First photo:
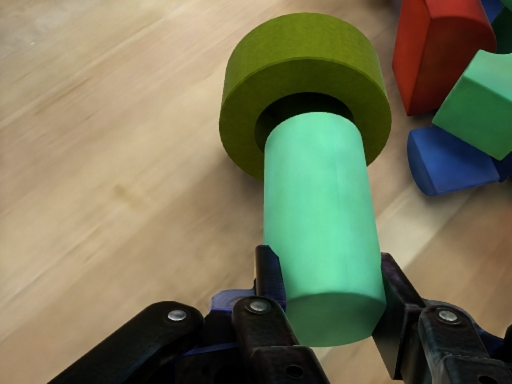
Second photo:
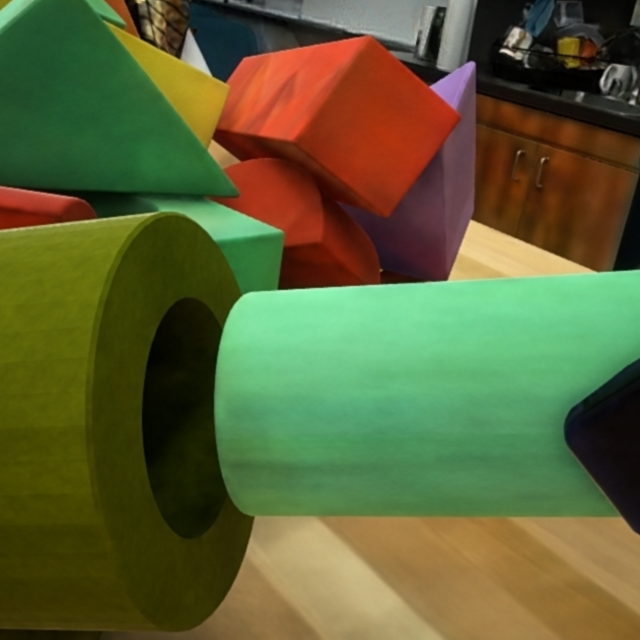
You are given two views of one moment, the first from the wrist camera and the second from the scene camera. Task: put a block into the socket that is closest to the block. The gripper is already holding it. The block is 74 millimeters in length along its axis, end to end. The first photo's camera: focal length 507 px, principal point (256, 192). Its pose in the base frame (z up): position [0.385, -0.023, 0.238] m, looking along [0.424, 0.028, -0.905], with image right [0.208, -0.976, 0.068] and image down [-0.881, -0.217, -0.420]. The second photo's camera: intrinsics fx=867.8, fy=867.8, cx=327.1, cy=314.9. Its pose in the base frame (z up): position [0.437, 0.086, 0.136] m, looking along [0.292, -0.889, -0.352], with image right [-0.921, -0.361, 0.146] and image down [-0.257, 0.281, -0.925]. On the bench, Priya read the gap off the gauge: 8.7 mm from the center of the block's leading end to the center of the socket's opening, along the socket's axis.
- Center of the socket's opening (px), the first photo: (304, 131)
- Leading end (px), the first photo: (312, 146)
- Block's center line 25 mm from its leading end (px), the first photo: (316, 195)
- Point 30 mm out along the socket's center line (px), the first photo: (306, 186)
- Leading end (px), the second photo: (249, 401)
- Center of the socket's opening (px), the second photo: (195, 415)
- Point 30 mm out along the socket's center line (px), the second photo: (371, 406)
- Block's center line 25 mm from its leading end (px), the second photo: (397, 397)
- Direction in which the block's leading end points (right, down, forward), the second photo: [-0.97, 0.05, 0.22]
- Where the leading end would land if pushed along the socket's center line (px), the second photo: (201, 404)
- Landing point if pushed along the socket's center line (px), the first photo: (311, 131)
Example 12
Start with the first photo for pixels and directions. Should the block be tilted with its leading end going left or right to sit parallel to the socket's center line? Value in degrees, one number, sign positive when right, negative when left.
+1
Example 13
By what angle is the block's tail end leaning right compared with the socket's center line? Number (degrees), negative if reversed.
+1
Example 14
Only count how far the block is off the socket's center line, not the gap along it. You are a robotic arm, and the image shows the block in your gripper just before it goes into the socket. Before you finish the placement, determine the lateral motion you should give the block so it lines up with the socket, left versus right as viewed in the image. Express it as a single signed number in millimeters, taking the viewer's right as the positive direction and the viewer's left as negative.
-3.0 mm
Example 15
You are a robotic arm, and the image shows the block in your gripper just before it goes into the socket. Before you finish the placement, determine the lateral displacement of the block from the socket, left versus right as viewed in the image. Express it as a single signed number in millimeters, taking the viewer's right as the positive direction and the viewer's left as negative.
+3.0 mm
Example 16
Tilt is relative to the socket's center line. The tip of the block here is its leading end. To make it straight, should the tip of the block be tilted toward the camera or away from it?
The tip should be tilted 2° away from the camera.
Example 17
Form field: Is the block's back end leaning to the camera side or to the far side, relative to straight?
The back end leans 2° to the far side.
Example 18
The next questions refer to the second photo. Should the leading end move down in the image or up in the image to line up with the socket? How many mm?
Down, 1.7 mm
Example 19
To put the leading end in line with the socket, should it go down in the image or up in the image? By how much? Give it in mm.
Down, 1.7 mm
